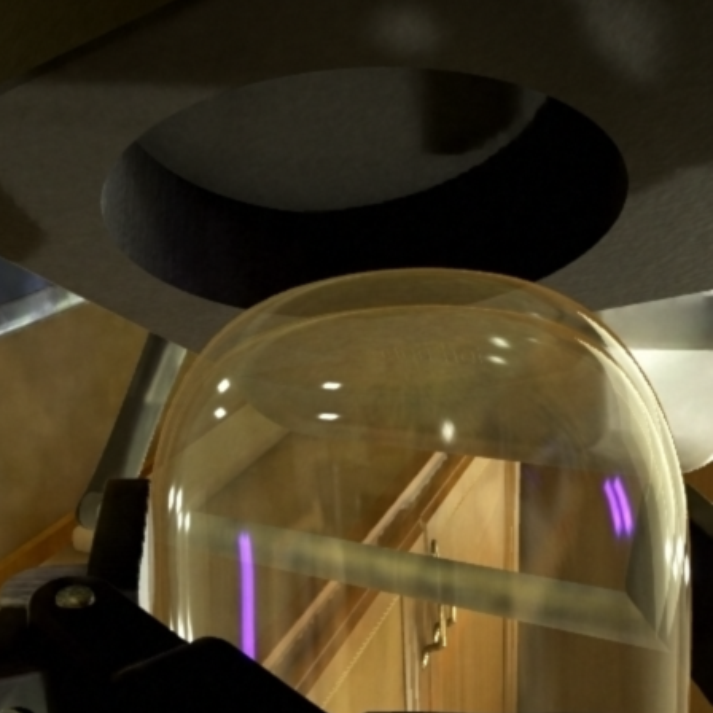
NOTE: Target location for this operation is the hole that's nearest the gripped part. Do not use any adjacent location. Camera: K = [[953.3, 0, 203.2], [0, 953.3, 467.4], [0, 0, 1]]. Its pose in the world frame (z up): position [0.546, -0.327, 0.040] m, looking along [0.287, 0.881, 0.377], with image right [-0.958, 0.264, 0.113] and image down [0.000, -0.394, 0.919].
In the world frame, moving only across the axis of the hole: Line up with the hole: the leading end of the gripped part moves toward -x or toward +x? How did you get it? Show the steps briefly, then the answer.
Move to the right ≈ -7.4 mm, along [-0.99, 0.10, 0.05]
Move further from the camera ≈ -6.3 mm, along [0.11, 0.80, 0.58]
x: -7.4 × -0.99 + -6.3 × 0.11 = 6.6 mm
=> +x
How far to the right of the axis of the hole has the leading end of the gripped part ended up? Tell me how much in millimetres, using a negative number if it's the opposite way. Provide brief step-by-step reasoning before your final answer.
Leading end at [397, 318], hole at [353, 225]
Gap along the axis ≈ 14.4 mm
Pushed straight in, it lands at [397, 240]
Its miss has a component of 44.0 px to the right
Scale that way ≈ 5.95 px/mm
Offset = 44.0 / 5.95 = 7.4 mm
=> 7.4
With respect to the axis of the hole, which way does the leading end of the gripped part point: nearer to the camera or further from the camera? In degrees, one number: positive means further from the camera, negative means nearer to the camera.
-3
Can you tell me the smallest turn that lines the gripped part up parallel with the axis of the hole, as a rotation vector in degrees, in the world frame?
[3, 1, 1]
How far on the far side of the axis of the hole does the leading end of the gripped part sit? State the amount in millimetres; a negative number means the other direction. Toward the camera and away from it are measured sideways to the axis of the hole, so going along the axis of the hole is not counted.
6.3
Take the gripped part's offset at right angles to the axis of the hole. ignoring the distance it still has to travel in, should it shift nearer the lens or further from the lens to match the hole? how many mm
nearer the lens, 6.3 mm
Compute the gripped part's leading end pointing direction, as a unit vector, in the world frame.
[0.04, 0.54, -0.84]
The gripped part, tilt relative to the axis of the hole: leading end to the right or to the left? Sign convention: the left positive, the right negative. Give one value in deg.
1
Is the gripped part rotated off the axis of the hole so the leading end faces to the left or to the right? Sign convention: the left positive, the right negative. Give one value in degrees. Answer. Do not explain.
1
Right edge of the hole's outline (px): [620, 213]
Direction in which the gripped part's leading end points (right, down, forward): [0.01, -0.98, 0.17]
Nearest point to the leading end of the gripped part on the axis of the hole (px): [352, 305]
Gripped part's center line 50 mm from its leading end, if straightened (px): [399, 614]
